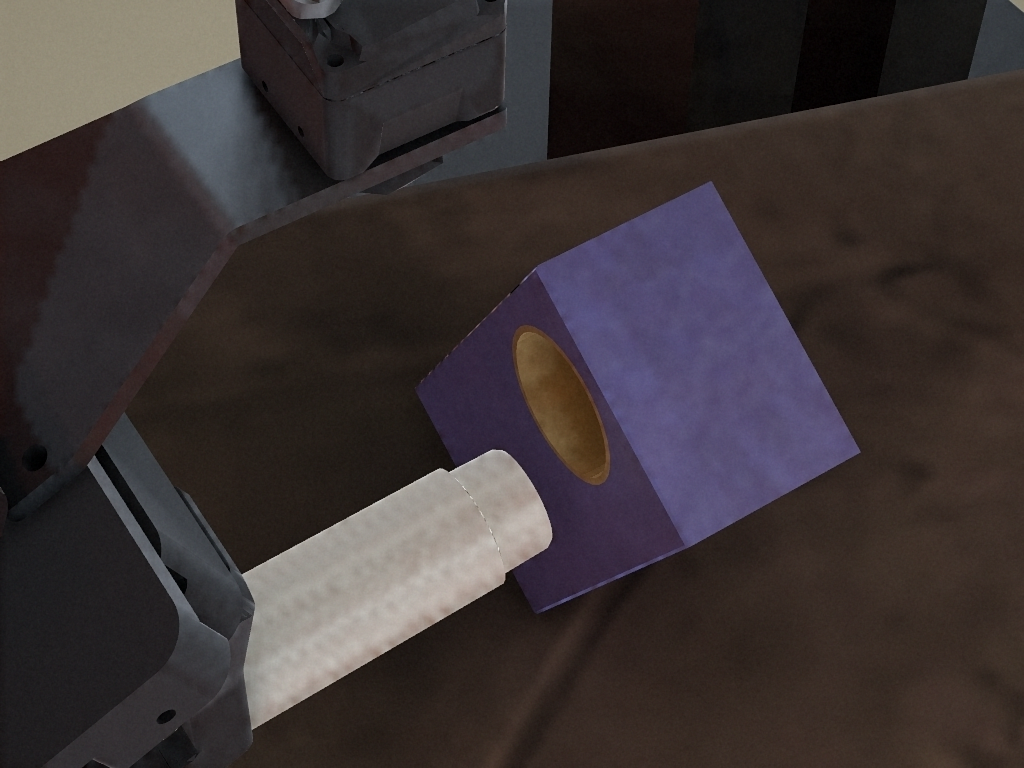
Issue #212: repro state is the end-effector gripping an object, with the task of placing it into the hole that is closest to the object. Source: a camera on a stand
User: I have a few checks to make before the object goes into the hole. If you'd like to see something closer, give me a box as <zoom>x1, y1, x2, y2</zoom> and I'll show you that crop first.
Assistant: <zoom>130, 158, 740, 768</zoom>
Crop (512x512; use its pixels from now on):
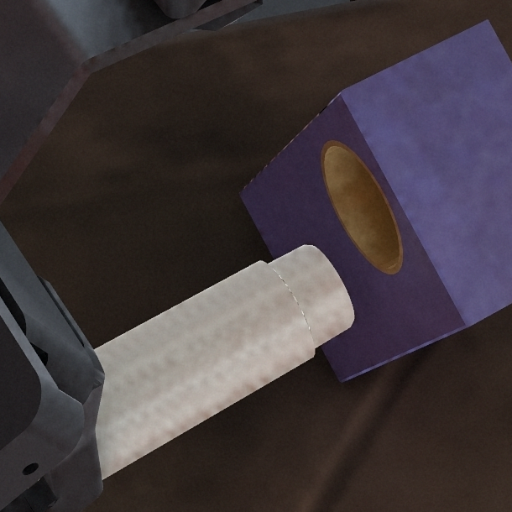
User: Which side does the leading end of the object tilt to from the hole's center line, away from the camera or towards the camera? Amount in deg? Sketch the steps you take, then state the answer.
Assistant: Leading end at (330, 284)
30 mm back along its center line: (201, 356)
If it were straight, that would be at (201, 352)
The difference has a component of 2.1 px away from the camera
At about 1.23 px/mm, that's 2.1 / 1.23 = 1.7 mm
Its tail end leans asin(1.7 / 30) = 3° that way, so its leading end points towards the camera
Answer: towards, 3 degrees
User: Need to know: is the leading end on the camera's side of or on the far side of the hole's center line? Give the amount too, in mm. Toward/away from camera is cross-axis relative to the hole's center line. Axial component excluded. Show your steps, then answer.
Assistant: Leading end at (330, 284), hole at (361, 207)
Gap along the axis ≈ 15.7 mm
Pushed straight in, it lands at (394, 250)
Its miss has a component of 10.2 px towards the camera
Scale that way ≈ 1.71 px/mm
Offset = 10.2 / 1.71 = 6.0 mm
Answer: camera's side, 6.0 mm
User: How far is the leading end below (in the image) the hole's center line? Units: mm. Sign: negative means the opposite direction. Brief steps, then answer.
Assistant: Leading end at (330, 284), hole at (361, 207)
Gap along the axis ≈ 15.7 mm
Pushed straight in, it lands at (394, 250)
Its miss has a component of 53.3 px down in the image
Scale that way ≈ 4.87 px/mm
Offset = 53.3 / 4.87 = 10.9 mm
Answer: +10.9
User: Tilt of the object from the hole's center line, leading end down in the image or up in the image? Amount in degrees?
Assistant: up, 1 degree
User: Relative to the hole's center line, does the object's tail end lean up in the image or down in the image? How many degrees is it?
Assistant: down, 1 degree
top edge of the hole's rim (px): (329, 147)
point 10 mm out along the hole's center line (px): (320, 228)
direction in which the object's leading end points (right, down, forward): [0.84, -0.46, 0.28]
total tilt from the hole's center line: 4 degrees
